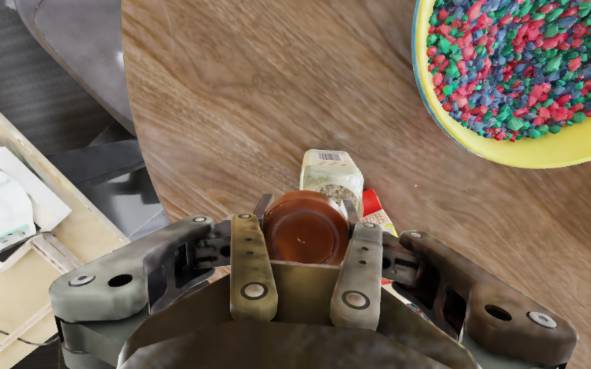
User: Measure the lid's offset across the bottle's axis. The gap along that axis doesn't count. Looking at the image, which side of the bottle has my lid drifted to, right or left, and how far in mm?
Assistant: Left, 15.9 mm
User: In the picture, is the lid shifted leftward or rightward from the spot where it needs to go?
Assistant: It's shifted leftward.
